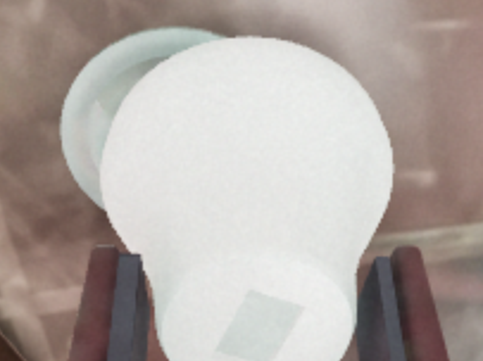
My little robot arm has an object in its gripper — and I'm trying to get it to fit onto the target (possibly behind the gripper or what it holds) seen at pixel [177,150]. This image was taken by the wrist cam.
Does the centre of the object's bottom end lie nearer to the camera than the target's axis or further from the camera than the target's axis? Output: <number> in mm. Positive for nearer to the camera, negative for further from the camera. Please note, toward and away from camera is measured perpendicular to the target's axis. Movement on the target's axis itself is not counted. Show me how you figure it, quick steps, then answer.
Leading end at [247, 162], target at [177, 150]
Gap along the axis ≈ 2.6 mm
Pushed straight on, it lands at [247, 156]
Its miss has a component of 2.6 px further from the camera
Scale that way ≈ 4.11 px/mm
Offset = 2.6 / 4.11 = 0.6 mm
=> -0.6
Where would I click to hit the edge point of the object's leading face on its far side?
[239, 270]
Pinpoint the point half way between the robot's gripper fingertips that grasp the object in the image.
[255, 281]
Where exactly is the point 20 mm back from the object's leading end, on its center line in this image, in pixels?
[251, 220]
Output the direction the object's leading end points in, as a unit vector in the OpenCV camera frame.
[-0.07, -0.42, 0.91]
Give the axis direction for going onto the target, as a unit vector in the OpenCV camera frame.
[-0.06, -0.40, 0.92]
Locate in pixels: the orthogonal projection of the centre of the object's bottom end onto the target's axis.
[176, 157]
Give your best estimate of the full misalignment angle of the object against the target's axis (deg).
1
